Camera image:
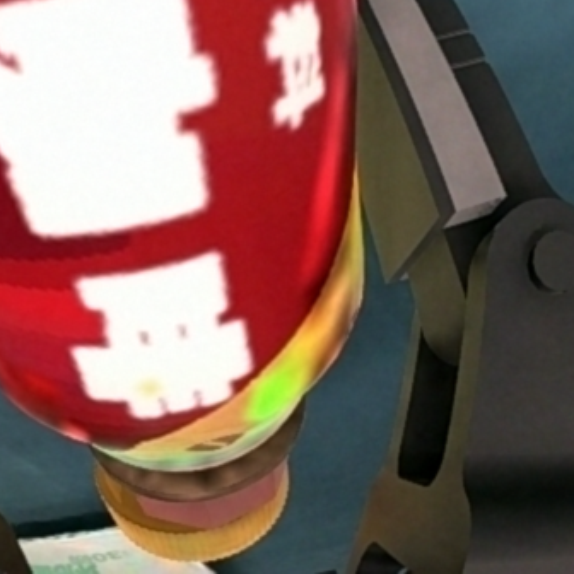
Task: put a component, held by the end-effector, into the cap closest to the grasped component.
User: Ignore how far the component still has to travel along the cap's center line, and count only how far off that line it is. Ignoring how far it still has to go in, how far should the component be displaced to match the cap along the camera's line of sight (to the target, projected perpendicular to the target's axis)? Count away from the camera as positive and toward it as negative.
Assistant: +3.6 mm
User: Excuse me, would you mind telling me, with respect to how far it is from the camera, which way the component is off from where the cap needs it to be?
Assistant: Too near the camera
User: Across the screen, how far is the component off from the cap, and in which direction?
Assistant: 3.0 mm to the right
